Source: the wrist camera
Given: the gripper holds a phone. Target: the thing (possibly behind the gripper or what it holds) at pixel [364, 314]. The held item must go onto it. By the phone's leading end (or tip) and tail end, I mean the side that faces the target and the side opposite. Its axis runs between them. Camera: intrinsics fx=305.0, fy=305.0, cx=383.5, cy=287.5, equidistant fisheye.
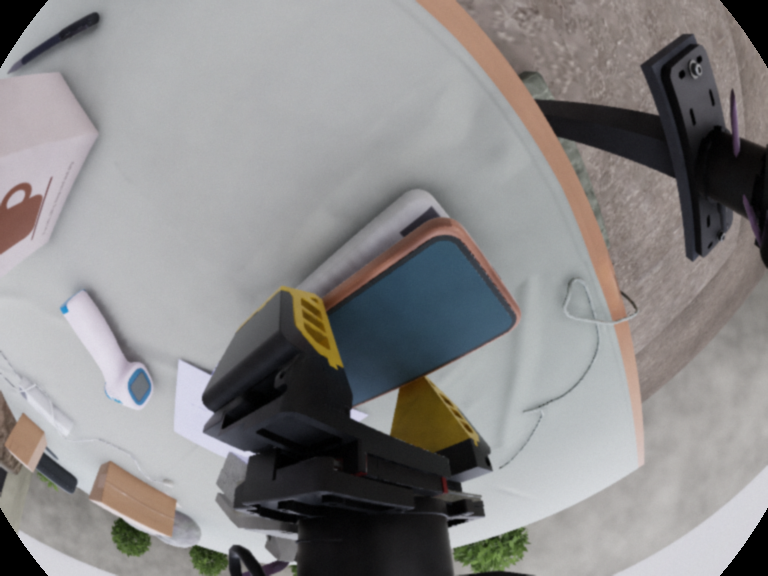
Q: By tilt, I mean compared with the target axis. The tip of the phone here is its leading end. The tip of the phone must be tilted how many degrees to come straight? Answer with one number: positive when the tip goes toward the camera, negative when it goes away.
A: -6.1°
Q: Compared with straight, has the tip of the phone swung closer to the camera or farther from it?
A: closer
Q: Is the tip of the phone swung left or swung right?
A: It's swung right.
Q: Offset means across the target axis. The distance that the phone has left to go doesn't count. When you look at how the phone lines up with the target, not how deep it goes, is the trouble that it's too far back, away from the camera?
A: Yes
